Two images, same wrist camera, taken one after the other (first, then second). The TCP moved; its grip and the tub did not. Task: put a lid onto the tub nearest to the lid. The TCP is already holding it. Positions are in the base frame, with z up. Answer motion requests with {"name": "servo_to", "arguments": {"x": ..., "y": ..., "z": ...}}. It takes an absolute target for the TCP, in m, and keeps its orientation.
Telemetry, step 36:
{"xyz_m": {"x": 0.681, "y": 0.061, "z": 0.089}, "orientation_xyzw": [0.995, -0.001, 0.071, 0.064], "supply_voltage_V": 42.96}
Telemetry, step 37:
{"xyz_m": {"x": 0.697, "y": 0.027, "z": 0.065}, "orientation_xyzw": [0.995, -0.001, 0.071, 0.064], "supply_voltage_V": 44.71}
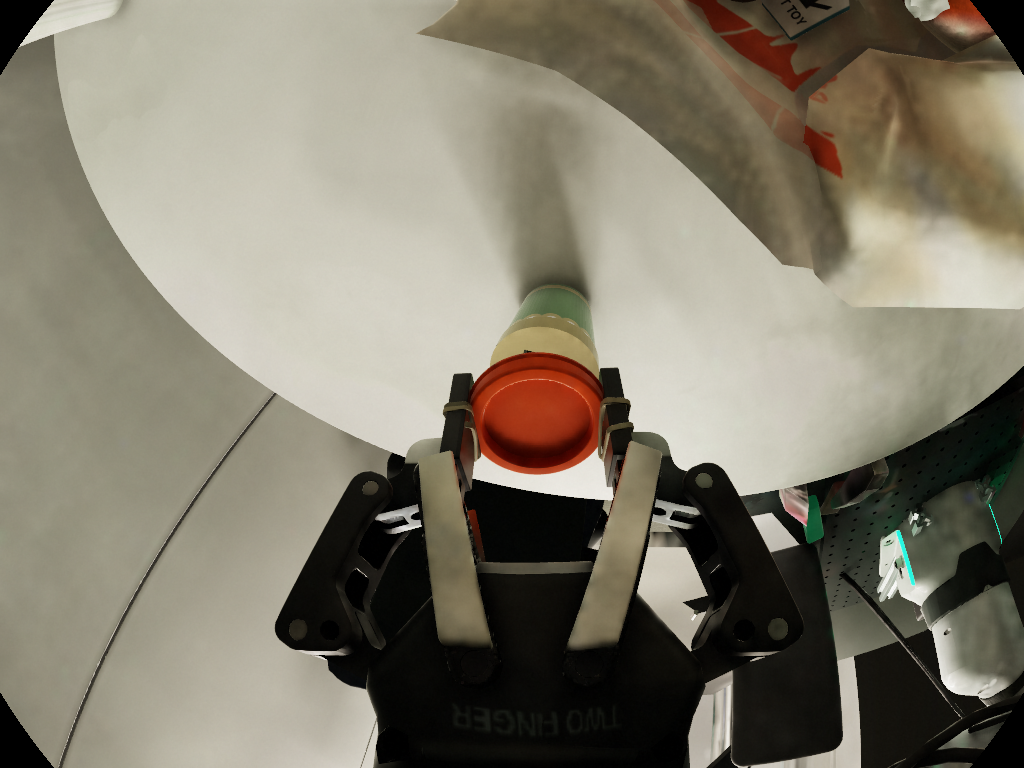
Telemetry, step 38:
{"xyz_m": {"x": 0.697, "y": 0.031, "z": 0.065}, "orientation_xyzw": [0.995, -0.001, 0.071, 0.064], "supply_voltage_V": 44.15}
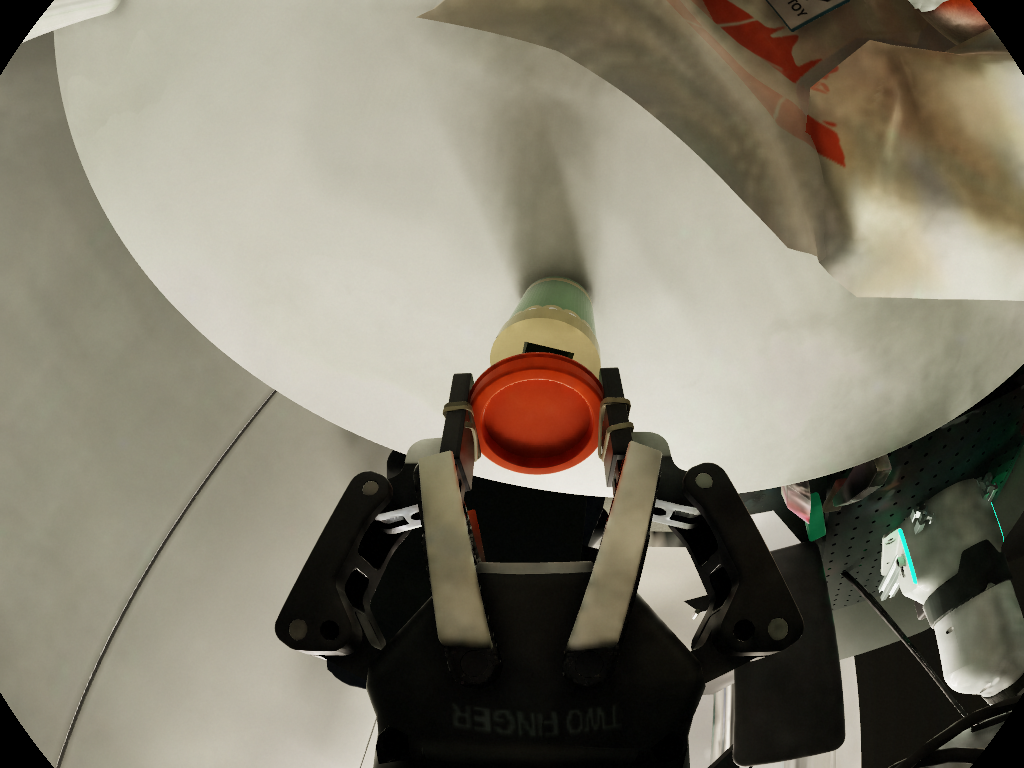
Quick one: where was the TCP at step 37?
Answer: {"x": 0.697, "y": 0.027, "z": 0.065}

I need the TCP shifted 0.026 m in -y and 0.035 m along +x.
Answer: {"name": "servo_to", "arguments": {"x": 0.732, "y": 0.005, "z": 0.065}}

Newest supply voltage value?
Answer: 44.15 V
